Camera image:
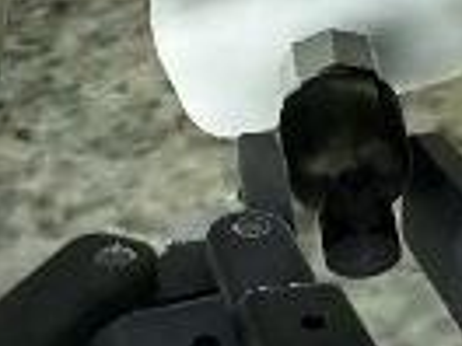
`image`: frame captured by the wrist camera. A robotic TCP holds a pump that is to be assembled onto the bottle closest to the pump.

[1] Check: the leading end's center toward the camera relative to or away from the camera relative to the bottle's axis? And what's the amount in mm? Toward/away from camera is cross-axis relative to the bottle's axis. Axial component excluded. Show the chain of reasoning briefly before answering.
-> Leading end at (339, 116), bottle at (335, 98)
Gap along the axis ≈ 2.0 mm
Pushed straight on, it lands at (337, 108)
Its miss has a component of 10.2 px away from the camera
Scale that way ≈ 3.36 px/mm
Offset = 10.2 / 3.36 = 3.0 mm
So: away, 3.0 mm
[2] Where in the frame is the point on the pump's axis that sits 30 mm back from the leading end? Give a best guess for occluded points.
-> (362, 256)
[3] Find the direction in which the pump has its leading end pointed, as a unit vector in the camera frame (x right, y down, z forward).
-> [-0.02, -0.76, 0.65]
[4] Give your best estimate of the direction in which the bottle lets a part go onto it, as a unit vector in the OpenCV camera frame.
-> [-0.03, -0.74, 0.67]
